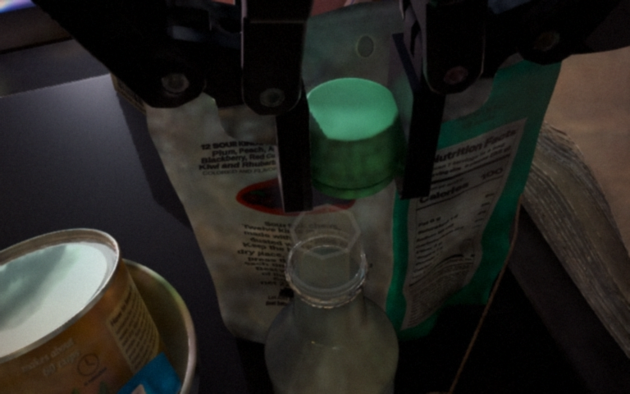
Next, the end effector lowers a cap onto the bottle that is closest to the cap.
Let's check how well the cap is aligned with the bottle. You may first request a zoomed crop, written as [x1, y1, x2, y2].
[260, 80, 500, 320]
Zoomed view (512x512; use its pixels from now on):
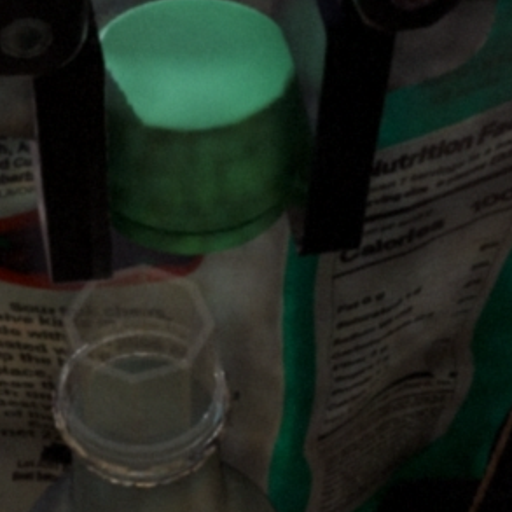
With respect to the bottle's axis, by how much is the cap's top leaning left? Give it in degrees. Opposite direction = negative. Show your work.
Lower end at (191, 180)
10 mm back along its center line: (191, 119)
If it were straight, that would be at (190, 120)
The difference has a component of 0.5 px right
At about 8.56 px/mm, that's 0.5 / 8.56 = 0.1 mm
Its top leans asin(0.1 / 10) = 1° that way, so its lower end points left
Final answer: -1
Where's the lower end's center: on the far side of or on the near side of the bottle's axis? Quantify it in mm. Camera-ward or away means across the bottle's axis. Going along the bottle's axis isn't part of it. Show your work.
Lower end at (191, 180), bottle at (138, 321)
Gap along the axis ≈ 28.0 mm
Pushed straight on, it lands at (193, 324)
Its miss has a component of 4.3 px to the near side
Scale that way ≈ 5.72 px/mm
Offset = 4.3 / 5.72 = 0.8 mm
Final answer: Near side, 0.8 mm
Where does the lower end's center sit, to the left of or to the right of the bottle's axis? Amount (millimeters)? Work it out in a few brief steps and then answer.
Lower end at (191, 180), bottle at (138, 321)
Gap along the axis ≈ 28.0 mm
Pushed straight on, it lands at (193, 324)
Its miss has a component of 54.9 px right
Scale that way ≈ 7.34 px/mm
Offset = 54.9 / 7.34 = 7.5 mm
Final answer: Right, 7.5 mm
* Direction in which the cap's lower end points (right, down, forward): [0.04, 0.68, 0.73]
